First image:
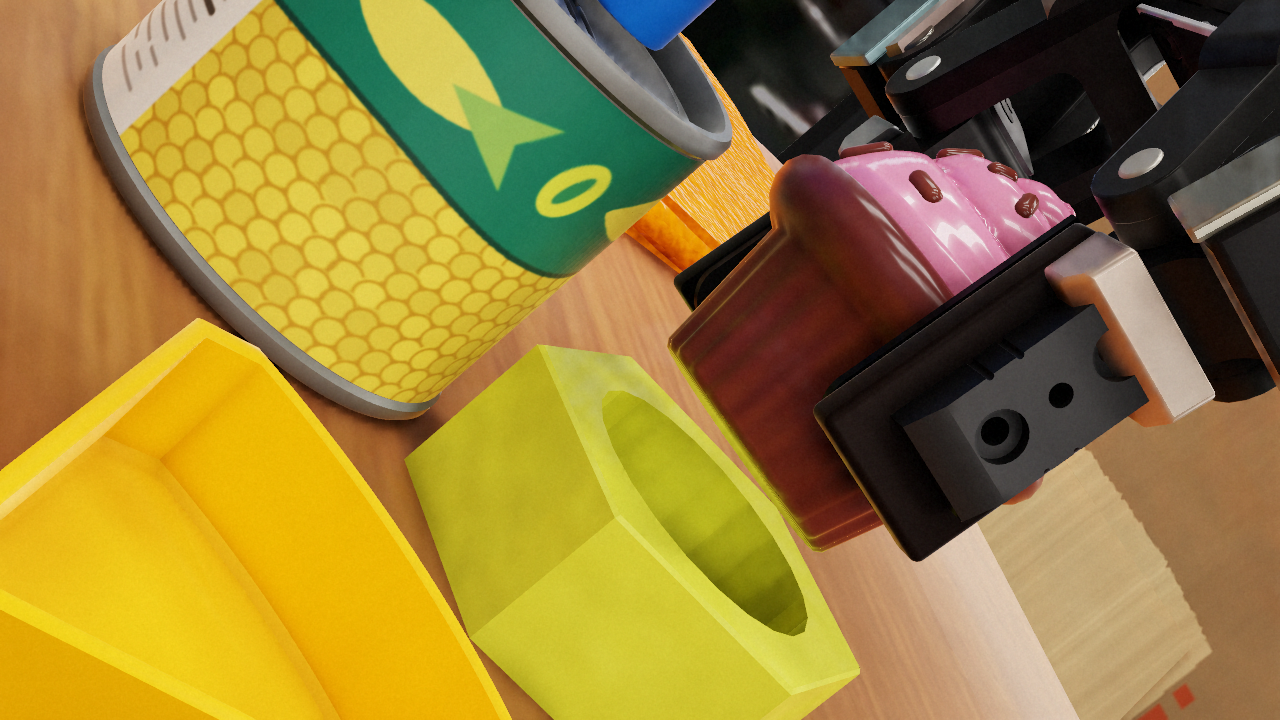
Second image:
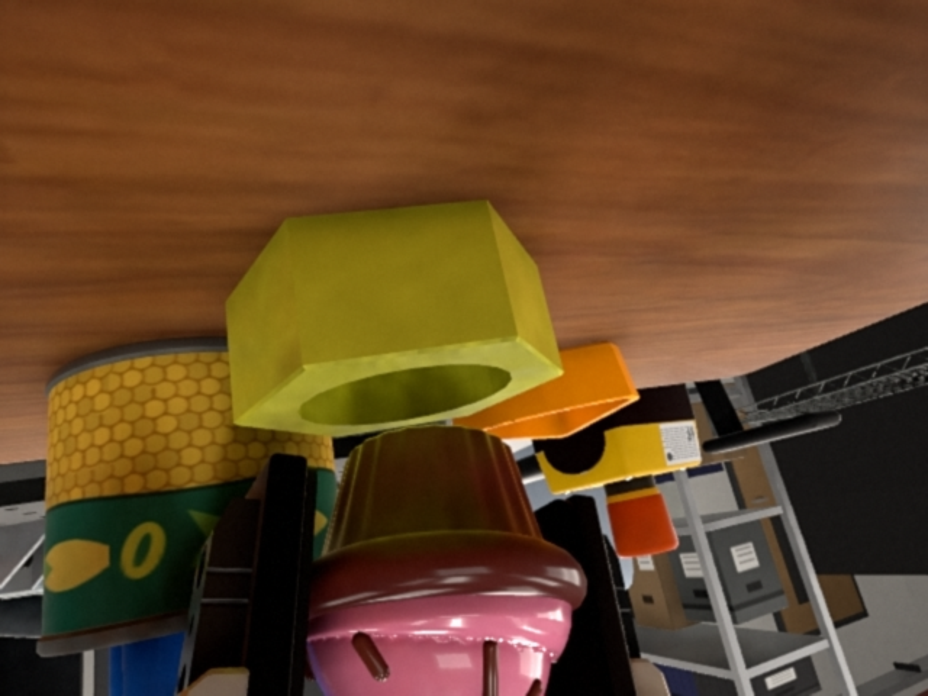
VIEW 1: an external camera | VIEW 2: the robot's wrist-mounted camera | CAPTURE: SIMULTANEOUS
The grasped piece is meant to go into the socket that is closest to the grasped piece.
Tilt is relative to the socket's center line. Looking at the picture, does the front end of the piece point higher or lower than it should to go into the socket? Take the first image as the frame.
higher
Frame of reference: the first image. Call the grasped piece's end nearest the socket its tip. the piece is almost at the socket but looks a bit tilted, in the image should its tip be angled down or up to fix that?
its tip should be angled down.
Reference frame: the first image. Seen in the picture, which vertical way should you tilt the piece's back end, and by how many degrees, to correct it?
Up, 4°
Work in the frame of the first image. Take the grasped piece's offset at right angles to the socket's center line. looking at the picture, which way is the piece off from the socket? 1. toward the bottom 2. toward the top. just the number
2
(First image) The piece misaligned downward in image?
No
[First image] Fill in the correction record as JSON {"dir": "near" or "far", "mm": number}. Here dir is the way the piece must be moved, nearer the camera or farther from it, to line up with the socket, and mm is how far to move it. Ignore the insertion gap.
{"dir": "far", "mm": 9}
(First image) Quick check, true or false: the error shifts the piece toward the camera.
True
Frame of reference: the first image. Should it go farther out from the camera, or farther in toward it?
Farther out from the camera, 9 mm.
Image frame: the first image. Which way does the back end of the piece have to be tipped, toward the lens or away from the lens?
Toward the lens
